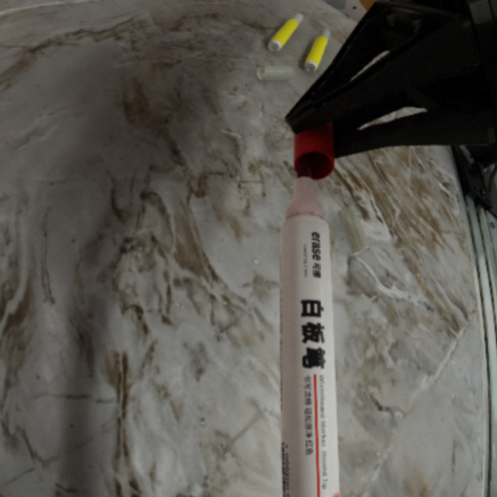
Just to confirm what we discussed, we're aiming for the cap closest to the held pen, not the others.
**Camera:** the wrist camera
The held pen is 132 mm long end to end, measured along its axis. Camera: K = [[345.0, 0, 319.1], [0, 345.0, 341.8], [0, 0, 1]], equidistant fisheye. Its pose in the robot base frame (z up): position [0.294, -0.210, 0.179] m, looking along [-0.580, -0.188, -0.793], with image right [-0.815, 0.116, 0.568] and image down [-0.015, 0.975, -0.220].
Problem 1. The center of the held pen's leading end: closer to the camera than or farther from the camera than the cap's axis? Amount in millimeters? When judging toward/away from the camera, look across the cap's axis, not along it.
Closer, 6 mm
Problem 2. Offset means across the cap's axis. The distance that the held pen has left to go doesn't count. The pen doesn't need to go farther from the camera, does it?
Yes, it does.
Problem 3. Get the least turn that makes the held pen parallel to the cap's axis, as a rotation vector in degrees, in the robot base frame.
[9, -1, -6]
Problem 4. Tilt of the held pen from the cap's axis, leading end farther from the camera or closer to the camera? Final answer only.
Closer
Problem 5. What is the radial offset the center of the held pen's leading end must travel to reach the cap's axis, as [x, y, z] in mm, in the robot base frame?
[-6.3, 1.4, -2.8]
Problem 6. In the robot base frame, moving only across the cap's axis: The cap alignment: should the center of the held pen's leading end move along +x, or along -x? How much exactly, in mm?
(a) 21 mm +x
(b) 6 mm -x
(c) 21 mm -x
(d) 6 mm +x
b
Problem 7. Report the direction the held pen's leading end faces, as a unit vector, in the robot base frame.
[-0.08, -1.00, 0.04]
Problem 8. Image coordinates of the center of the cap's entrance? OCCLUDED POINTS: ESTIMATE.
(314, 165)
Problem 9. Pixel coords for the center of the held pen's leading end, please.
(304, 166)
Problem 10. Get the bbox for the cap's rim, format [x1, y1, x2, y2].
[296, 152, 331, 178]
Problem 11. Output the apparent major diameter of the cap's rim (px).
35 px
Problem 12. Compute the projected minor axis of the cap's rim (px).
26 px
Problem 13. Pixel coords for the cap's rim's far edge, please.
(314, 178)
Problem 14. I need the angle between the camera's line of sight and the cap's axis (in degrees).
38.9 degrees
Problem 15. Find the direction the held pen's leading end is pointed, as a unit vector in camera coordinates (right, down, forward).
[-0.03, -0.98, 0.20]
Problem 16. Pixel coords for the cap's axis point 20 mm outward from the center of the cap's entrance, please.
(315, 201)
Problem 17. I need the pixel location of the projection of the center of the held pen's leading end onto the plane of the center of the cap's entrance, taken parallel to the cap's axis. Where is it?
(303, 154)
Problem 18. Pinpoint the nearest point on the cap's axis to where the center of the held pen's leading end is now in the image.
(314, 177)
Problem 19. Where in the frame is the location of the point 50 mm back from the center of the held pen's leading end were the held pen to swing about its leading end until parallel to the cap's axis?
(305, 282)
